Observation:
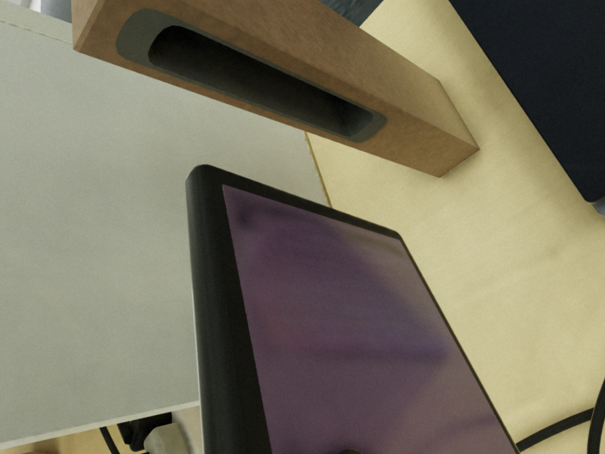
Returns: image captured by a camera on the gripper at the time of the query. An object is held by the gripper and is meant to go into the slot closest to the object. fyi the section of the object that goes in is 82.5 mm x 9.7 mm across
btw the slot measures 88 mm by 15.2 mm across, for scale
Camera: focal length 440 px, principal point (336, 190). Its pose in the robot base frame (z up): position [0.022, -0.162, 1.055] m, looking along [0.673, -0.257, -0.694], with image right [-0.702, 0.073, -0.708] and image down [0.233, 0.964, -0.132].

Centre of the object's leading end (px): (307, 207)
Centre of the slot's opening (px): (282, 93)
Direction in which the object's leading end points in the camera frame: [-0.29, -0.65, 0.70]
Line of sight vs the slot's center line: 48°
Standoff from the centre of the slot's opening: 35.9 mm
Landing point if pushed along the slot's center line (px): (279, 125)
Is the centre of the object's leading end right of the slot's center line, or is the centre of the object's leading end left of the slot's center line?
Left
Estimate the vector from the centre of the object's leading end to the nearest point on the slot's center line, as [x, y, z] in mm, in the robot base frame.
[-12.9, -4.7, 8.7]
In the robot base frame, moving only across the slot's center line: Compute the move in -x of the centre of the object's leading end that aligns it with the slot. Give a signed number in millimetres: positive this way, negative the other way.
12.9
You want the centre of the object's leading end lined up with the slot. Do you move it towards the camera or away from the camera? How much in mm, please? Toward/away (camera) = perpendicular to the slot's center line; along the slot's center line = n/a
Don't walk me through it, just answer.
Towards, 15.6 mm
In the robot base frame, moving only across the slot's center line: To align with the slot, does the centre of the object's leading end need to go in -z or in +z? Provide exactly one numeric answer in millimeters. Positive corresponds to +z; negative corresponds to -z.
8.7
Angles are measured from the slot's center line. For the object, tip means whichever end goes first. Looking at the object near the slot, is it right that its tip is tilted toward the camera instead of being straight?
No
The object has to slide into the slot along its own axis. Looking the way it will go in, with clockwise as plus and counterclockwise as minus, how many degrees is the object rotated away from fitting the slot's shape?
-2°
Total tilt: 17°
